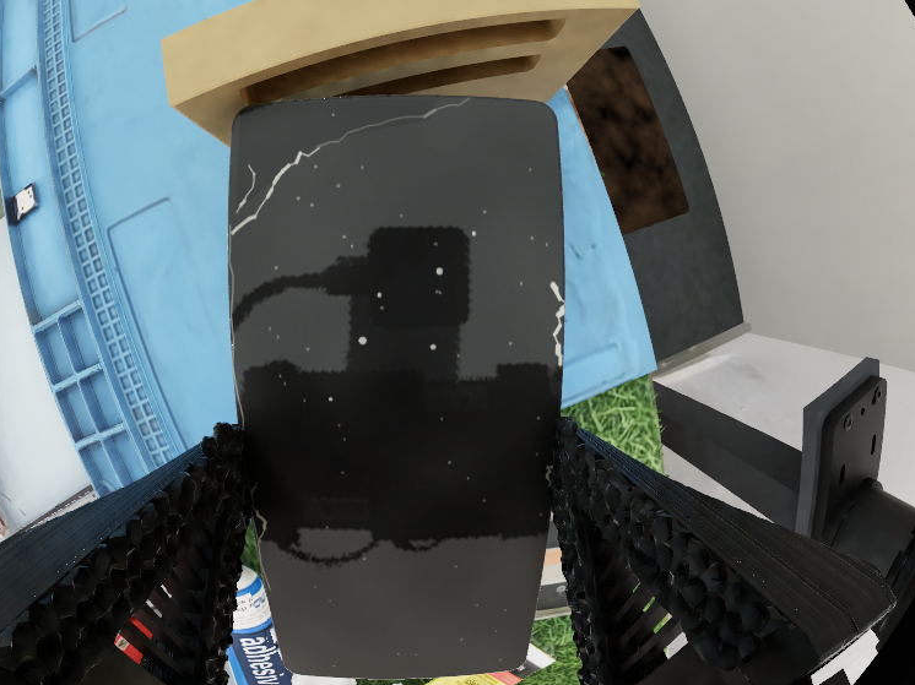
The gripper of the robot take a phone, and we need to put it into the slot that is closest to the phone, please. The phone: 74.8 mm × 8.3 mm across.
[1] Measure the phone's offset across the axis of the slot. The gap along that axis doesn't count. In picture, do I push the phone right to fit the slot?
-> Yes

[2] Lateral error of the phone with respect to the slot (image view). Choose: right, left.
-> Left

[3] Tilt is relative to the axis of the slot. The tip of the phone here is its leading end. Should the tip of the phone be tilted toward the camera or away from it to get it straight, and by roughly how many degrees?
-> Toward the camera, 3°

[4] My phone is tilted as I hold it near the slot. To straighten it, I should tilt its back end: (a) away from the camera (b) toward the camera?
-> a

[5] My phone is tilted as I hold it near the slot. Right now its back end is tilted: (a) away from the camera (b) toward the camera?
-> b

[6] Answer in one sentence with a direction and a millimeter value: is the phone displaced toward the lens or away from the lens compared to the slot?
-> It is displaced 1.3 mm away from the lens.

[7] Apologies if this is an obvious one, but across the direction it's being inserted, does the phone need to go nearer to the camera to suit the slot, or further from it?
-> nearer

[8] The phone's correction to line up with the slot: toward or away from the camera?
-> Toward

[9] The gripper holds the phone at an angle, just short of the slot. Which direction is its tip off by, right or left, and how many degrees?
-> Right, 14 degrees
